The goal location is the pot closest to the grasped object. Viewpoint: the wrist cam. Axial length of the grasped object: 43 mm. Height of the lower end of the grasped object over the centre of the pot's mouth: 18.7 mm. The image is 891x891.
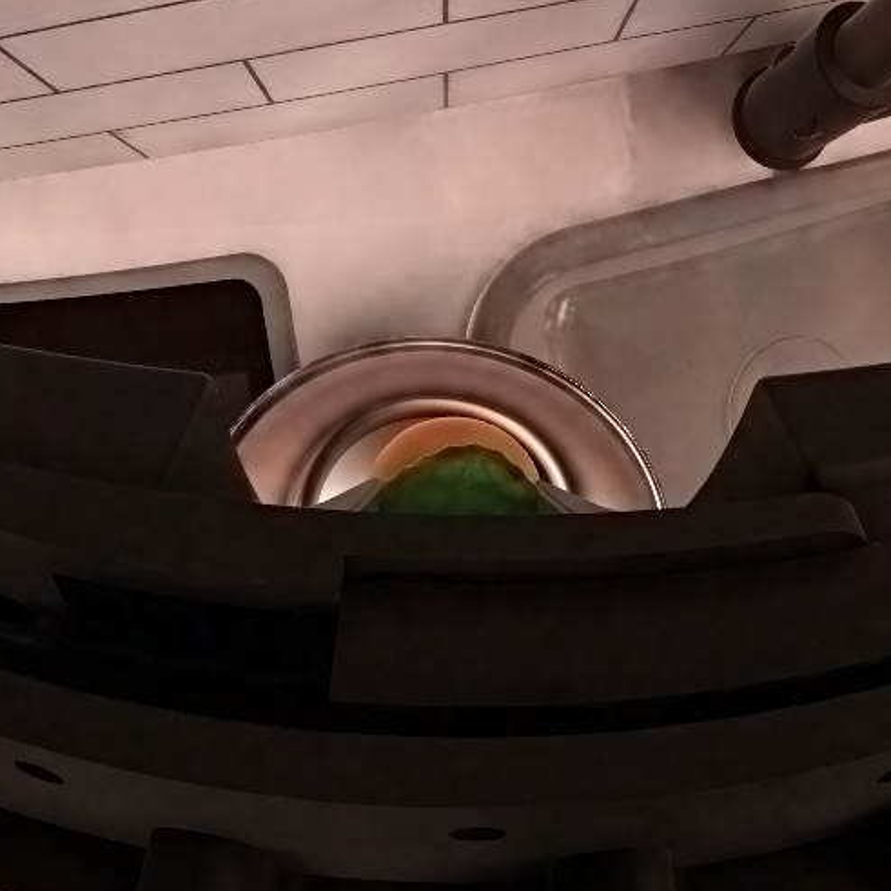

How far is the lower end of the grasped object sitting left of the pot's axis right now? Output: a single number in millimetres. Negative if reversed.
-5.4
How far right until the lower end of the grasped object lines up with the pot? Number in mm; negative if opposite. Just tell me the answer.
-5.4
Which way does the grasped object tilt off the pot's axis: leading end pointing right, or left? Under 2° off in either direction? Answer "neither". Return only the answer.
neither
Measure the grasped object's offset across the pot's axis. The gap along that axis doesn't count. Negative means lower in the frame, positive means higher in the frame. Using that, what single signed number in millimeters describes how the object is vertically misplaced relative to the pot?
+22.2 mm
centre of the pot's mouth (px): (429, 565)
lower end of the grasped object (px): (453, 494)
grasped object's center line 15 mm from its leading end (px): (453, 506)
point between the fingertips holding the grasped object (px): (451, 497)
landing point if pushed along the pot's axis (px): (451, 481)
